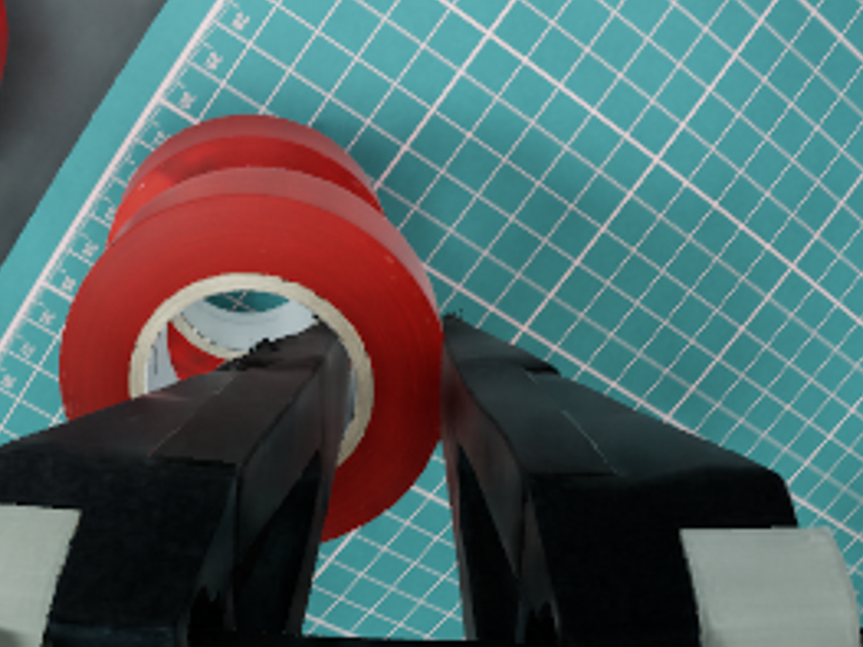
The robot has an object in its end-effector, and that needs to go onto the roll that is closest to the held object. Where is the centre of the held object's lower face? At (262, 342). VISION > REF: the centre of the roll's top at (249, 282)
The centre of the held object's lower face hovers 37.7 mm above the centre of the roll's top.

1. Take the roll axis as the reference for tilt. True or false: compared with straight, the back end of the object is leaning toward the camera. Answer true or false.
true

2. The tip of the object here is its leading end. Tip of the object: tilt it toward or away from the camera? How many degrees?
Toward, 6°

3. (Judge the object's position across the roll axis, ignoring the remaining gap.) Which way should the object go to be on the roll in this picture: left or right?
left

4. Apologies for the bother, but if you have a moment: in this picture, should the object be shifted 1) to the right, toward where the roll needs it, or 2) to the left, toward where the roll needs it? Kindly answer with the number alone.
2

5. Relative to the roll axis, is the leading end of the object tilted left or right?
right

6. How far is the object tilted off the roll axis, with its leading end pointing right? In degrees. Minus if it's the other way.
6

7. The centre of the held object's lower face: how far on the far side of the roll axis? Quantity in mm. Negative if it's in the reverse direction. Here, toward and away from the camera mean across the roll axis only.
-6

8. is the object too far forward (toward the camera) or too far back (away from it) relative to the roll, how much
too far forward, 6 mm
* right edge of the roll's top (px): (400, 275)
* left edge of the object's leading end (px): (86, 341)
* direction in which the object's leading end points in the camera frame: [0.00, -0.26, 0.97]
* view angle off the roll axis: 25°
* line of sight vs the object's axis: 23°
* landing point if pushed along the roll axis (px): (257, 252)
